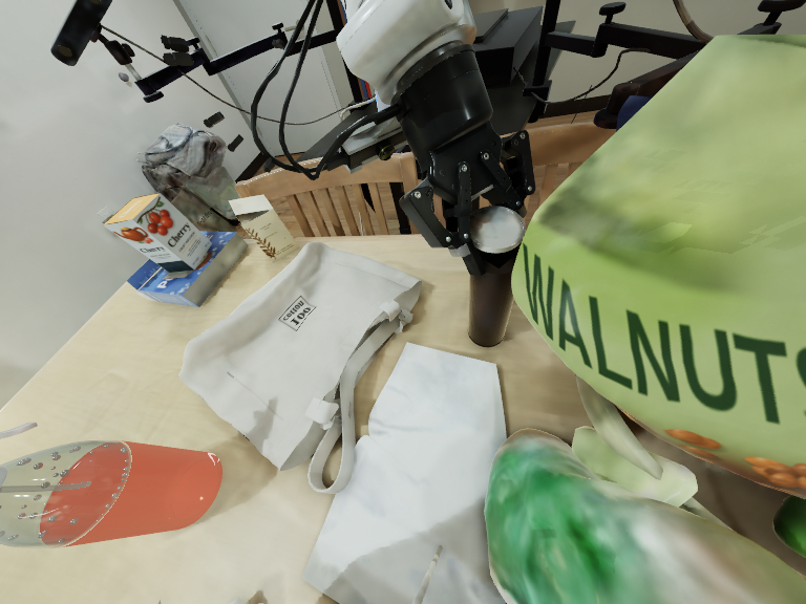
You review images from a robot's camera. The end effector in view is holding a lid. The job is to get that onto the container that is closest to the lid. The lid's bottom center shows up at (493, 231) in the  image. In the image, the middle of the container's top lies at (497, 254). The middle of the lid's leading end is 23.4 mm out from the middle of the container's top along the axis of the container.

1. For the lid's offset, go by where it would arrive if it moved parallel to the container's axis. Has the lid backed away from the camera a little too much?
Yes
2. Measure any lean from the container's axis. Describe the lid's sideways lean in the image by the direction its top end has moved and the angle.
Right, 6°
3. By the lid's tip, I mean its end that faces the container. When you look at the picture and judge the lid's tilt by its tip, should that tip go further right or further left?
The tip should go further right.
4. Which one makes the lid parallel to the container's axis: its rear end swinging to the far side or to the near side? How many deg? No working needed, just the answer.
Far side, 5 deg
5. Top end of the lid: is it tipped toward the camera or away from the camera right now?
toward
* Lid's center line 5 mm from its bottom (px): (494, 227)
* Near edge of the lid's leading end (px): (490, 253)
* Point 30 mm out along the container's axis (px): (500, 231)
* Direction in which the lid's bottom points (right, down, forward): [0.12, 0.48, 0.87]
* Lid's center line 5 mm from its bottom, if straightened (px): (494, 227)
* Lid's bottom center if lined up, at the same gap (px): (499, 237)
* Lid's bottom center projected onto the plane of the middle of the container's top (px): (491, 248)
